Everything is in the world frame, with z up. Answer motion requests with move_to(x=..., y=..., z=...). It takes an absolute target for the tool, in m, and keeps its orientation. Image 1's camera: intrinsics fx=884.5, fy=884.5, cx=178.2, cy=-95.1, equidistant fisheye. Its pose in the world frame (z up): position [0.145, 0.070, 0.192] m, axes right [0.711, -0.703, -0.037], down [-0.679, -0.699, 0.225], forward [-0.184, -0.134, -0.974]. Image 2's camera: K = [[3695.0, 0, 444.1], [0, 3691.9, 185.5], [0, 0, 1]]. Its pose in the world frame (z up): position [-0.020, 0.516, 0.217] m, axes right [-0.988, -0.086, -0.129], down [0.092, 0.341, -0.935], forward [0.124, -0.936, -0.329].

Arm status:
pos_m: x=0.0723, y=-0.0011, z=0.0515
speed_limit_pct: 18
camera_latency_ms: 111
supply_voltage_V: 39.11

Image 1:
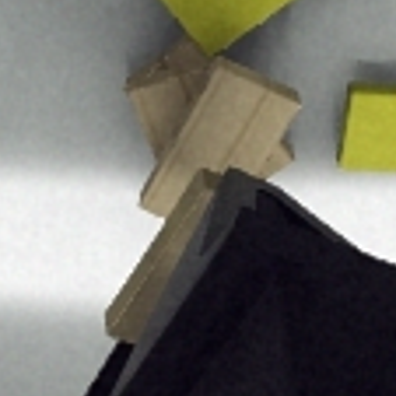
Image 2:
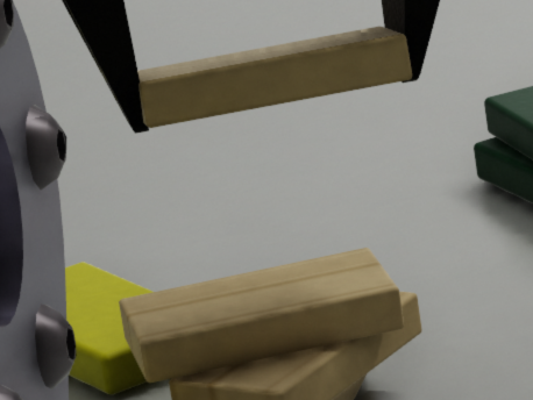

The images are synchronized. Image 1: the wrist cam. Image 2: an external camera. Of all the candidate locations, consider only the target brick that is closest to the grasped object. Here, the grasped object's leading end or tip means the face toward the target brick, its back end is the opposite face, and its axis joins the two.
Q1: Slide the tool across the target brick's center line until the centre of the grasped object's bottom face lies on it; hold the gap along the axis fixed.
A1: move_to(x=0.0789, y=-0.0002, z=0.0515)
